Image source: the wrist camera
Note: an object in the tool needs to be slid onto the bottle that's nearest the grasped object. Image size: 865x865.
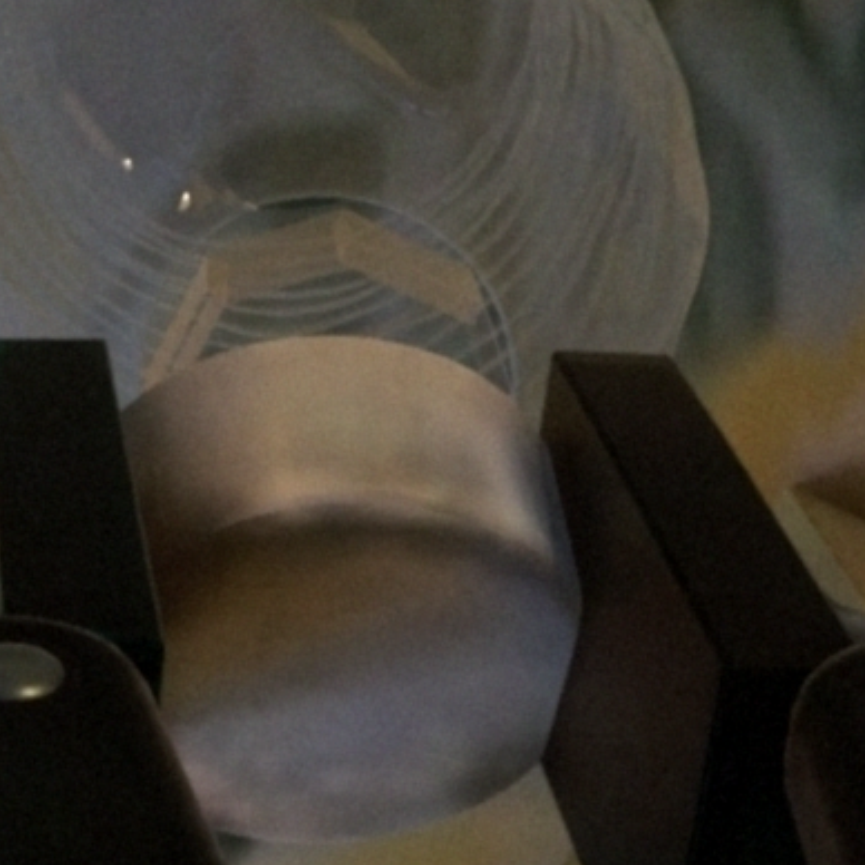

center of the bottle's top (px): (332, 427)
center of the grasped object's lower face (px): (306, 509)
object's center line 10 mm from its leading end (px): (325, 634)
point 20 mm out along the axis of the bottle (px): (347, 527)
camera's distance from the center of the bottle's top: 18.5 cm
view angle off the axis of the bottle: 16°
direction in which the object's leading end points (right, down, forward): [0.05, -0.68, 0.74]
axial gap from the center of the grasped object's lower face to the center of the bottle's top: 10.7 mm
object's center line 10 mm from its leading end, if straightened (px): (312, 564)
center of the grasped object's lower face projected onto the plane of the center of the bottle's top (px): (301, 457)

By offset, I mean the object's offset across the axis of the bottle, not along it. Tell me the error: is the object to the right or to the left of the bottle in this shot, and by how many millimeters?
To the left, 2.1 millimeters

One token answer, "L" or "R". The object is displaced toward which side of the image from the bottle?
L

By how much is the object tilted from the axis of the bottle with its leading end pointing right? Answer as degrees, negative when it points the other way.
-1

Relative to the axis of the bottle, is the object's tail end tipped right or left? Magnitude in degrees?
right, 1°

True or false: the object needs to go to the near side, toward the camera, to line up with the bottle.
True

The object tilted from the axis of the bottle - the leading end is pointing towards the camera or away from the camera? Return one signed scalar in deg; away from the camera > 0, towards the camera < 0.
-27
